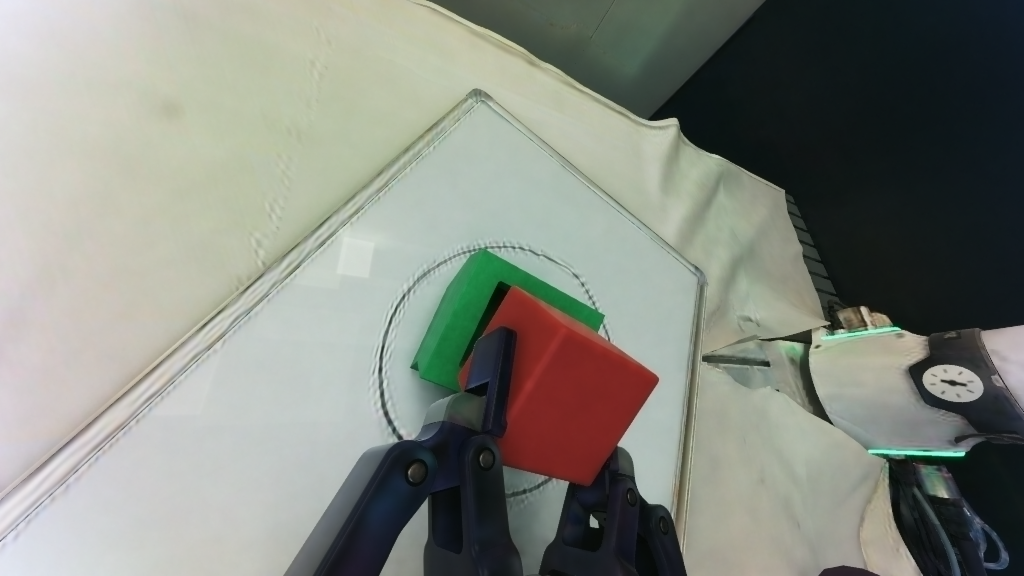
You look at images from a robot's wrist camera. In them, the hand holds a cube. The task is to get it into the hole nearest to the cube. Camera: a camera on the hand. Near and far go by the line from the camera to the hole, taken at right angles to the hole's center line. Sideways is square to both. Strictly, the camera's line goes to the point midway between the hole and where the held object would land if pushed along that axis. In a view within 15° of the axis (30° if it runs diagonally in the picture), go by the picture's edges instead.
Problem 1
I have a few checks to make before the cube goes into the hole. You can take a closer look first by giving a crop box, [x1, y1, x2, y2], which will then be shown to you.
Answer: [390, 180, 670, 460]
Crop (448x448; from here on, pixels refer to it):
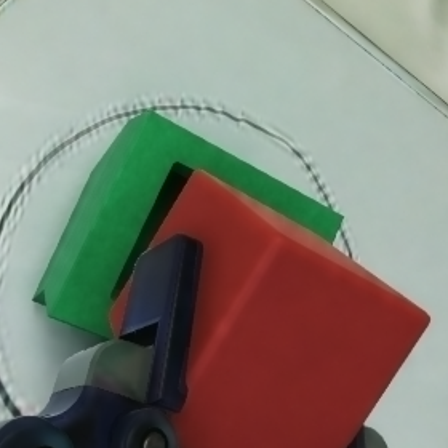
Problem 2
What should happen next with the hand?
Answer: Tilt the cube's rear end 13° up in the image and 8° towards the camera, pivoting on its leading end. Shift the cube 2.6 mm up in the image and 4.8 mm away from the camera. Then slide it straight in.
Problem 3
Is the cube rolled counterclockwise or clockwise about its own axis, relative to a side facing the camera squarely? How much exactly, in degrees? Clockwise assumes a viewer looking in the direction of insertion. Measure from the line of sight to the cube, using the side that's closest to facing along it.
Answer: 23° counterclockwise
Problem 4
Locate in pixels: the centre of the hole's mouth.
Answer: (205, 257)
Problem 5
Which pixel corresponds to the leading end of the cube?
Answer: (217, 272)
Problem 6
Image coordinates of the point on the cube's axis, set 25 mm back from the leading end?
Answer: (252, 316)
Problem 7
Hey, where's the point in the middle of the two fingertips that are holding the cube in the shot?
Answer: (254, 279)
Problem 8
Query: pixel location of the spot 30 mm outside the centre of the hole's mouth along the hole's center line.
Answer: (239, 274)
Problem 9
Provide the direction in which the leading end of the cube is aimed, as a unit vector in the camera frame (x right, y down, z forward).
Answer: [-0.32, -0.27, 0.91]
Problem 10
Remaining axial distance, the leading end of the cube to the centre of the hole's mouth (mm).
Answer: 25.4 mm
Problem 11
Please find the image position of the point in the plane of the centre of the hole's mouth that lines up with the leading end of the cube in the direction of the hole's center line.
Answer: (191, 258)
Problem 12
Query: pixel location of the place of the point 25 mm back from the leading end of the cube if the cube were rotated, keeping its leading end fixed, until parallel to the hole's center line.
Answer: (252, 291)
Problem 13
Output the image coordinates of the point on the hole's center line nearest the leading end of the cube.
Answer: (233, 271)
